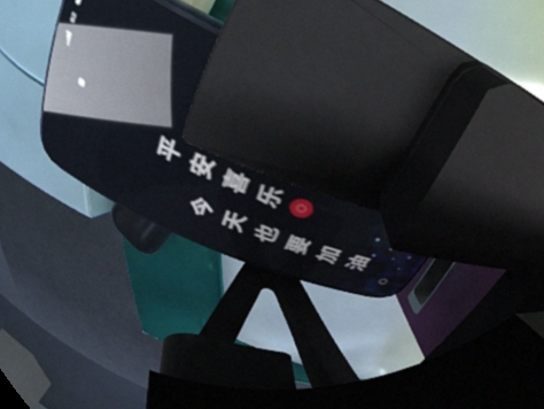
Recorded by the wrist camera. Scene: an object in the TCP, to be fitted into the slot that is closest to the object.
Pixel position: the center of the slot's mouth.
(461, 235)

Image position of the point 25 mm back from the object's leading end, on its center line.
(385, 219)

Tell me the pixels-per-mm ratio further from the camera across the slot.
1.5

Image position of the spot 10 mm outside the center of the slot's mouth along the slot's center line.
(442, 230)

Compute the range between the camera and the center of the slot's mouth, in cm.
15.0 cm

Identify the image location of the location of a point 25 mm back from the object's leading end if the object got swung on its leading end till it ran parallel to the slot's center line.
(385, 221)

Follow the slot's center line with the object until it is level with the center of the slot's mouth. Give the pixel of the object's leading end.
(462, 241)

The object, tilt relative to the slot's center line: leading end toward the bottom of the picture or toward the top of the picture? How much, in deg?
Down, 1°

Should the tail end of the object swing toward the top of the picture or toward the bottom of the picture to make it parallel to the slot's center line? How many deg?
Down, 1°

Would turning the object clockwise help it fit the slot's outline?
No.

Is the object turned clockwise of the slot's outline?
Yes.

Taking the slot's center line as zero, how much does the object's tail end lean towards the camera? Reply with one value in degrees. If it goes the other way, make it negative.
-1

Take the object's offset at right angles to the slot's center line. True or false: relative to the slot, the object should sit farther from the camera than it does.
True
